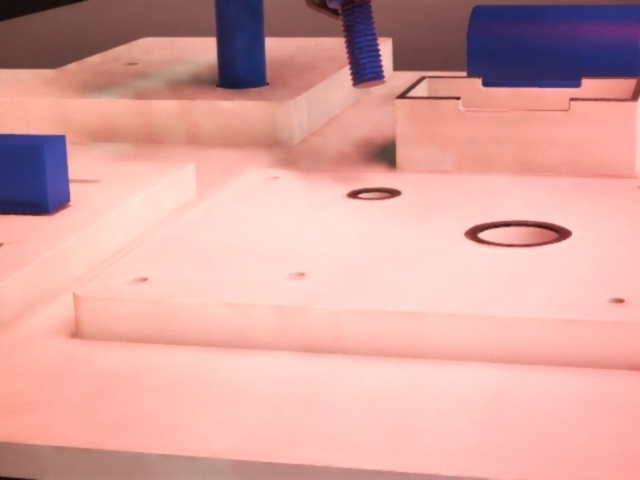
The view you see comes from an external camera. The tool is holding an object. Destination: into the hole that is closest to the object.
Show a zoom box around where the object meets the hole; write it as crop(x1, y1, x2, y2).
crop(220, 0, 520, 300)
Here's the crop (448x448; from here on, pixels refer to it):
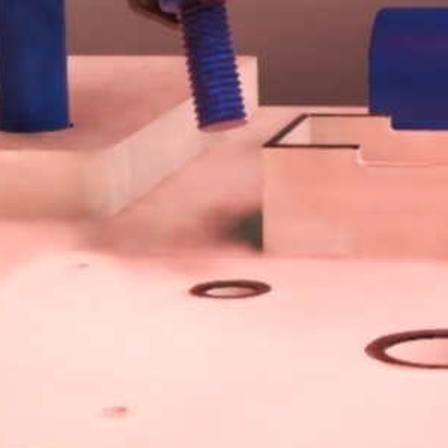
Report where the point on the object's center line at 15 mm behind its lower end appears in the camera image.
(206, 32)
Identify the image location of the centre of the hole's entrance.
(230, 289)
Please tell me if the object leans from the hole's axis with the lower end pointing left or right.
right
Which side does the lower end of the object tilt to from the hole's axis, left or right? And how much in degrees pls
right, 9°
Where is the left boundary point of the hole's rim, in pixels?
(202, 289)
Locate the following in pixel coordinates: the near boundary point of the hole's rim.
(230, 295)
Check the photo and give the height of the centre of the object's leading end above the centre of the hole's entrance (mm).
25.4 mm
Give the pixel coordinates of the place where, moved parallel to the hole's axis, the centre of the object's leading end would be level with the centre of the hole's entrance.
(226, 285)
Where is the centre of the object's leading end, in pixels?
(223, 126)
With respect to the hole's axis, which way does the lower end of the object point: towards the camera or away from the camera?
towards
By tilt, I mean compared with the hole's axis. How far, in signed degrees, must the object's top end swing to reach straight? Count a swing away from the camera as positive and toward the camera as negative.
-19°
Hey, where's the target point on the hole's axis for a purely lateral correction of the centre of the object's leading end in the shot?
(226, 128)
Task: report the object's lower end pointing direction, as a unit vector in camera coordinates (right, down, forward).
[0.17, 0.98, -0.08]
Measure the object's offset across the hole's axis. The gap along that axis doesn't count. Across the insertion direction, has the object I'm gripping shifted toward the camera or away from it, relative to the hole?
It has shifted away from the camera.
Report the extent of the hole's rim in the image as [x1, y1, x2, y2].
[202, 282, 258, 295]
